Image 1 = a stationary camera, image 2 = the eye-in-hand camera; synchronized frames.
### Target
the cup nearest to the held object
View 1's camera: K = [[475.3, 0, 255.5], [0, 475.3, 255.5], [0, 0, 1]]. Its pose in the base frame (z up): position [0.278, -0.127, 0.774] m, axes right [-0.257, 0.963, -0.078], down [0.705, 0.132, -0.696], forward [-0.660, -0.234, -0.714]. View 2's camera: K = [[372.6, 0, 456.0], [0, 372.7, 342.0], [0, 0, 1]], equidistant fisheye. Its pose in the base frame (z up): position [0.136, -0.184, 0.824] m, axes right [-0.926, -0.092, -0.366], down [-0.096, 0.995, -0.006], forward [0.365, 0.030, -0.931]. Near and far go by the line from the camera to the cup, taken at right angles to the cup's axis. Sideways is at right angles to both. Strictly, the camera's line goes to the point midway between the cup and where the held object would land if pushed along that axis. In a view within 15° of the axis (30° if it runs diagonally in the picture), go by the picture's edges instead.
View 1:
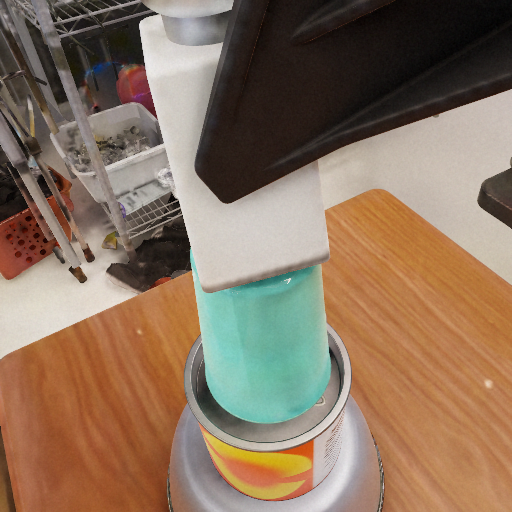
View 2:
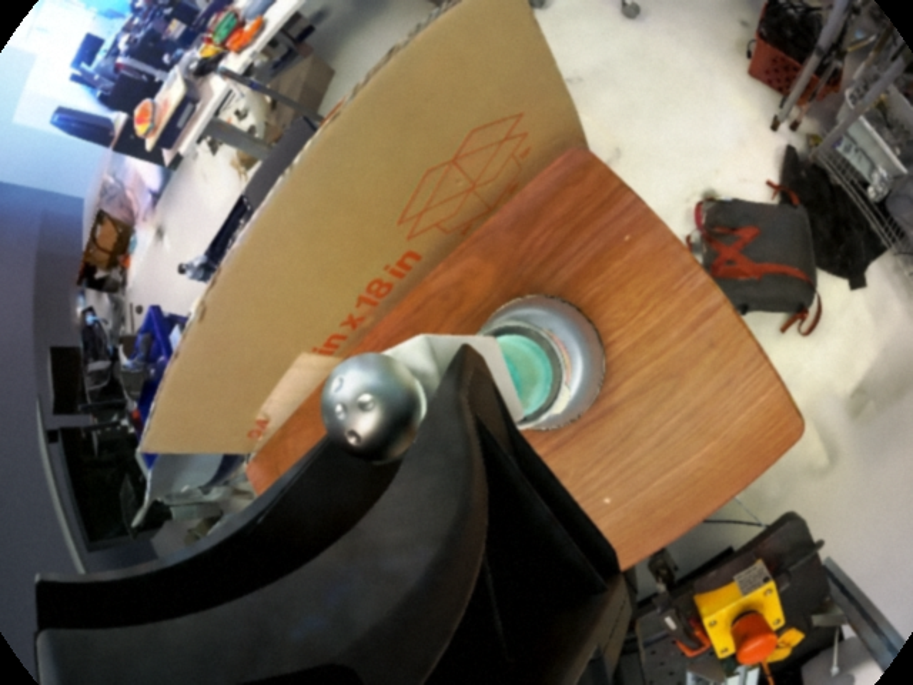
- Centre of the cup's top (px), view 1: (254, 242)
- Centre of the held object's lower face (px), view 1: (253, 235)
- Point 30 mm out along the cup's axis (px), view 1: (244, 156)
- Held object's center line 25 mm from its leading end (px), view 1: (239, 164)
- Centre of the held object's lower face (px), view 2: (472, 391)
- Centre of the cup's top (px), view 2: (474, 389)
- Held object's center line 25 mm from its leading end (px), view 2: (447, 395)
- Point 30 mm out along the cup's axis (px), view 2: (446, 399)
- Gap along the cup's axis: 3 mm
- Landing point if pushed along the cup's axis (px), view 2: (474, 390)
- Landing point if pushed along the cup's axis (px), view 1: (254, 242)

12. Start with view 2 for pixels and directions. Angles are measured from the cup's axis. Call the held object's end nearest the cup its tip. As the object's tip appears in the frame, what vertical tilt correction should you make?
Tip tilted up

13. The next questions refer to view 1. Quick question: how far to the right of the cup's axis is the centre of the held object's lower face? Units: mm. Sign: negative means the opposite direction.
0

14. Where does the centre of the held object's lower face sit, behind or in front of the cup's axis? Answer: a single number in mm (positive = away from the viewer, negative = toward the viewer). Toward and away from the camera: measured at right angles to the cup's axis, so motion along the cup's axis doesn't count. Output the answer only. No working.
0
